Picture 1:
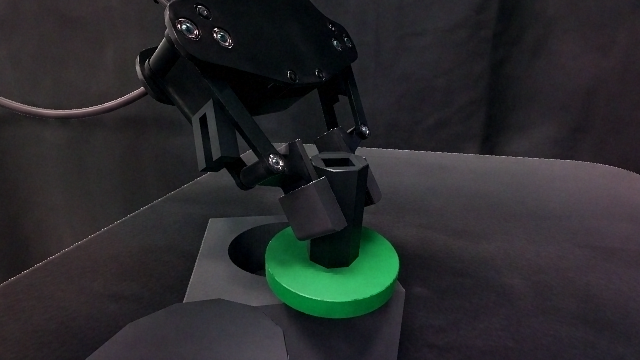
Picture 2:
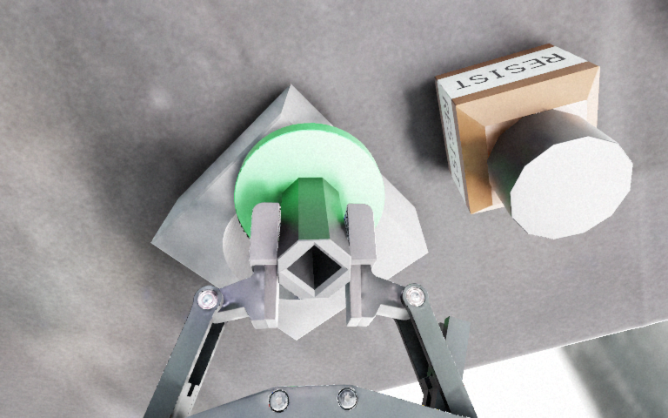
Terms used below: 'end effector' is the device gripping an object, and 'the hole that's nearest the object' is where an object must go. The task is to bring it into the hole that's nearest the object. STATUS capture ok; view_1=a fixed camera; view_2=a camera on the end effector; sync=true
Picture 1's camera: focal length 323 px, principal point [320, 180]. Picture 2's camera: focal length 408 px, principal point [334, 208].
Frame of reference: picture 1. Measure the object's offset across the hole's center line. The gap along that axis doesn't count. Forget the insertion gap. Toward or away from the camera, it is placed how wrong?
Too much toward the camera
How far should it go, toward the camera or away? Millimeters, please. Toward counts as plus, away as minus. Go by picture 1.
-26.4 mm
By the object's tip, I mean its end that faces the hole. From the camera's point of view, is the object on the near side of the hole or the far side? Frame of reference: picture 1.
The near side.
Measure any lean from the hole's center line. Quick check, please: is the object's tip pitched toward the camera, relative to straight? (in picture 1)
No
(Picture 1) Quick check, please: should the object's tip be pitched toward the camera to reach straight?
Yes
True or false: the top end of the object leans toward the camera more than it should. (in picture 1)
True
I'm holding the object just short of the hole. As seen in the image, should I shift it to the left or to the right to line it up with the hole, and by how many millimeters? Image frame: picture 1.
To the left, 20.5 mm
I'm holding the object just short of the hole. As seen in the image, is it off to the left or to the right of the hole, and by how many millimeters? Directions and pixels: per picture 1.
To the right, 20.5 mm
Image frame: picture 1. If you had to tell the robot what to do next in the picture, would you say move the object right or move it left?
I'd say move it left.
